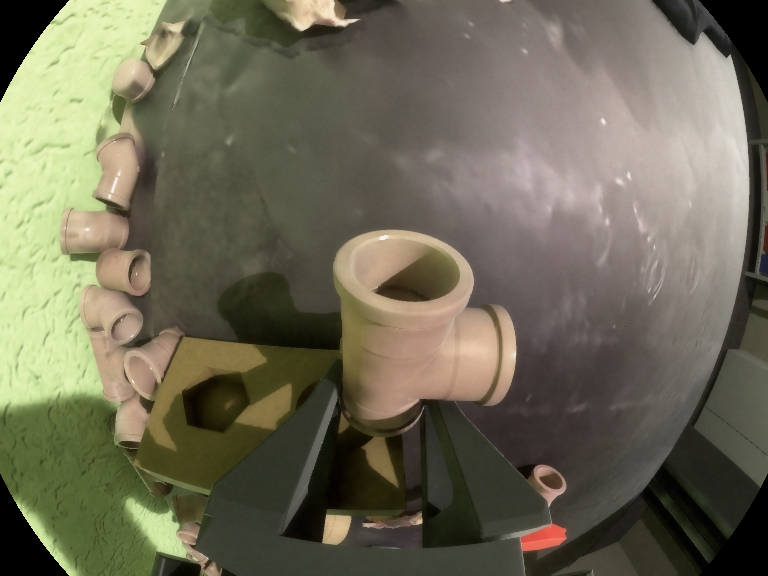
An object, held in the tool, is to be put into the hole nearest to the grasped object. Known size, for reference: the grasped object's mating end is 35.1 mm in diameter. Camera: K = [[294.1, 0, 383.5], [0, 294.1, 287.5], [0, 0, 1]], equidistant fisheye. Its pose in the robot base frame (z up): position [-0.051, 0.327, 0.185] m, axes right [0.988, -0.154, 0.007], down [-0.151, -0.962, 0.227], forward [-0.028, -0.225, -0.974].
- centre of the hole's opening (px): [338, 411]
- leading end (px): [381, 399]
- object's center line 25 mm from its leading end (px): [387, 365]
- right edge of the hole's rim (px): [382, 413]
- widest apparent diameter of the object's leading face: 85 px
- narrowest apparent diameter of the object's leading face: 72 px
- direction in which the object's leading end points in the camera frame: [-0.09, 0.76, 0.64]
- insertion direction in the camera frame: [-0.09, 0.76, 0.65]
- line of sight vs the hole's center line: 25°
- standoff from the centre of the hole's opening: 16 mm
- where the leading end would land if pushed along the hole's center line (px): [378, 415]
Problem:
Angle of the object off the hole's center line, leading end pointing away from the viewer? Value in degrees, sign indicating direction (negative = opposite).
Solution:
0
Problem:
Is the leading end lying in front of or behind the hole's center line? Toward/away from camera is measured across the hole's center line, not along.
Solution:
in front
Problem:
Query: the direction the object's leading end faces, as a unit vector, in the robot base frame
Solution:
[-0.22, -0.86, -0.45]
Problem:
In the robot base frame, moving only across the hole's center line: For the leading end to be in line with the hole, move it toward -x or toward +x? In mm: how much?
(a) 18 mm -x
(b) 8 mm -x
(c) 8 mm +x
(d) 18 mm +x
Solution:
a
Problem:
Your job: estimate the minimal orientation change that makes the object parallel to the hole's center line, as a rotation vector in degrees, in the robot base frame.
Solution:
[0, 0, 0]
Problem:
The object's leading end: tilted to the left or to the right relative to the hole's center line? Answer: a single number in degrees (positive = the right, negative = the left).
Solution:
0
